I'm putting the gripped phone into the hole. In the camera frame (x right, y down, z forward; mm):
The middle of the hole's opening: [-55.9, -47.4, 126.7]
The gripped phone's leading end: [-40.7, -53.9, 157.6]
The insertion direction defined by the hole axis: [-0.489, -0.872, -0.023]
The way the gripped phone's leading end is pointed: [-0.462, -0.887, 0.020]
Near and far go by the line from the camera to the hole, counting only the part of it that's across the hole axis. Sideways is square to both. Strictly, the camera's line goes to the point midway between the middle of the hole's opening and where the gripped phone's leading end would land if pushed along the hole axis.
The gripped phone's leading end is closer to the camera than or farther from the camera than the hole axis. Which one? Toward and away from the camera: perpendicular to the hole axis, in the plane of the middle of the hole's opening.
Farther

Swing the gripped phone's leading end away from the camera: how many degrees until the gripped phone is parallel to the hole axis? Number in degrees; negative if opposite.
-2

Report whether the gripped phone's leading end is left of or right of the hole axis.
Right

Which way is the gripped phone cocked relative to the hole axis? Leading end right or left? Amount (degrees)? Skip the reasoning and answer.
2° right
